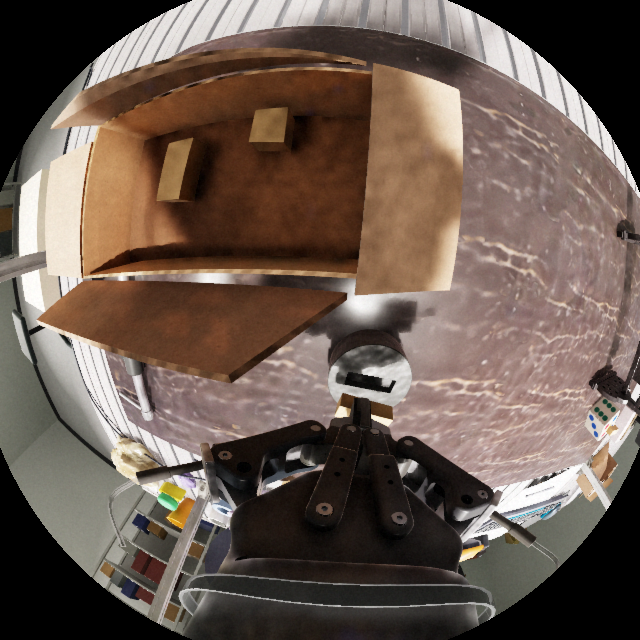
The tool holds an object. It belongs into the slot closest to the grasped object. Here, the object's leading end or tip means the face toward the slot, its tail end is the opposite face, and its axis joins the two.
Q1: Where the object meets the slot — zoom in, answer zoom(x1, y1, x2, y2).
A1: zoom(300, 340, 420, 460)
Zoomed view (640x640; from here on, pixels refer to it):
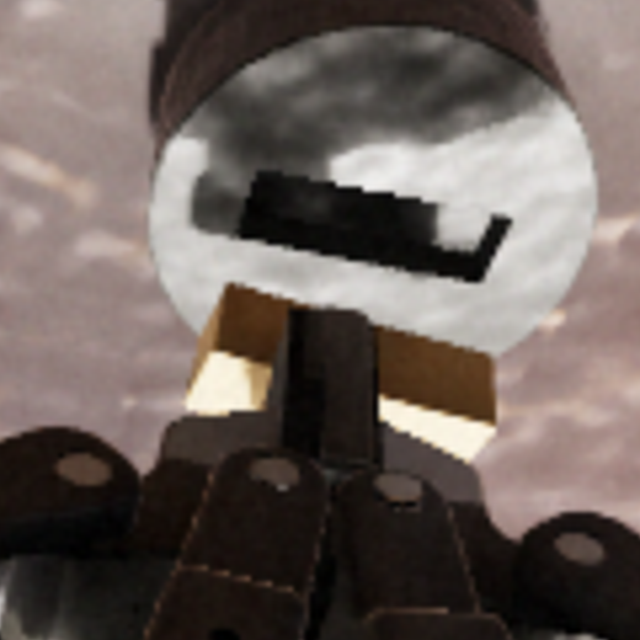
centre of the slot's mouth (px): [375, 228]
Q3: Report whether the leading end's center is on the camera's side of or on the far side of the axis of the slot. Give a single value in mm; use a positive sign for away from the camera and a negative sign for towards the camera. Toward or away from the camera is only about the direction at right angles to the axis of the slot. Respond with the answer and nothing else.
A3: +4.4
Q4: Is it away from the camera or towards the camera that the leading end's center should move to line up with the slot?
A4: towards
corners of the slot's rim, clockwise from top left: [255, 165], [515, 217], [486, 285], [233, 237]
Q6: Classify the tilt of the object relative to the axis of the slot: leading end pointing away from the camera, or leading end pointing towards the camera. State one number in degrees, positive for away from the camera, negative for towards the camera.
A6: -3
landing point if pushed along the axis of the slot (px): [339, 255]
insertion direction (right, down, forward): [0.11, -0.34, 0.93]
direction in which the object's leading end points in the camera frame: [0.21, -0.41, 0.89]
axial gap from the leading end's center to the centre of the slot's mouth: 23.1 mm
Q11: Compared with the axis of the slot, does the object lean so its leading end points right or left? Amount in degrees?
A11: 6° right
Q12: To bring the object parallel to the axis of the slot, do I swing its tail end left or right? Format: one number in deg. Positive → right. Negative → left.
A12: +6
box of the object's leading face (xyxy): [199, 276, 493, 408]
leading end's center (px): [346, 346]
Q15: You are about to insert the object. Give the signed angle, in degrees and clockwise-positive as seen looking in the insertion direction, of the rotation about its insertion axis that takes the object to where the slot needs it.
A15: -3°
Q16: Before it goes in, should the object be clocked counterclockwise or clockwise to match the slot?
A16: counterclockwise
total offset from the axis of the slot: 7.6 mm
